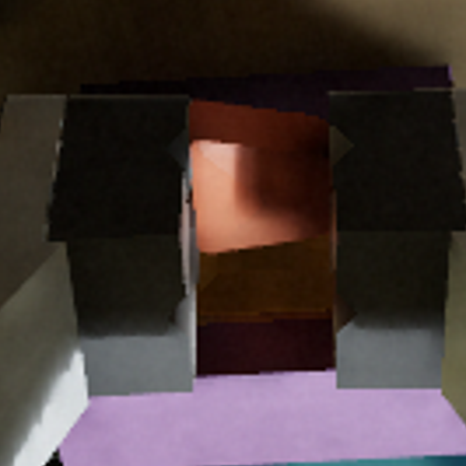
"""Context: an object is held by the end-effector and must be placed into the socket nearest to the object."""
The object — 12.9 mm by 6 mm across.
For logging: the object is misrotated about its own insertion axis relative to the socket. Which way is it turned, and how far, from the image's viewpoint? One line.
counterclockwise 7 degrees
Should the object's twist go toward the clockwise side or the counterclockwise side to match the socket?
clockwise
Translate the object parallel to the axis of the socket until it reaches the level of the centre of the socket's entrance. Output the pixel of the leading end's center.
[266, 242]
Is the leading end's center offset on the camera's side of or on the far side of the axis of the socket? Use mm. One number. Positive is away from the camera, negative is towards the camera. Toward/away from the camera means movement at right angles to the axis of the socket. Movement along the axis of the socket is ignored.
1.9
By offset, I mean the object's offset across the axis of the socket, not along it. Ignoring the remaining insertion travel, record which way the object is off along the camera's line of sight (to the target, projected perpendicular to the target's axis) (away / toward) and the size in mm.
Away, 1.9 mm
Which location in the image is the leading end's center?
[264, 225]
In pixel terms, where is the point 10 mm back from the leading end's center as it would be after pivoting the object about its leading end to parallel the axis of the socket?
[255, 145]
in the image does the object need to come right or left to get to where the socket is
right
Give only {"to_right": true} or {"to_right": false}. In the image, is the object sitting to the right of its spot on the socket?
{"to_right": false}
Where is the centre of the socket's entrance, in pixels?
[288, 257]
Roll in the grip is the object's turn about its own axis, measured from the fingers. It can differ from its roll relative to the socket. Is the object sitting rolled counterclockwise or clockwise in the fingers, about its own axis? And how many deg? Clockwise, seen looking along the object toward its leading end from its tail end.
counterclockwise, 6 degrees
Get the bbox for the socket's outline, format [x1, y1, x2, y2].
[181, 203, 397, 315]
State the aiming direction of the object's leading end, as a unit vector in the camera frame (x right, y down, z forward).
[0.06, 0.75, 0.65]
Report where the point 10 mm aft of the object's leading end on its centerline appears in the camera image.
[253, 144]
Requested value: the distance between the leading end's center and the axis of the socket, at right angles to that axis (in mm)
2.6 mm
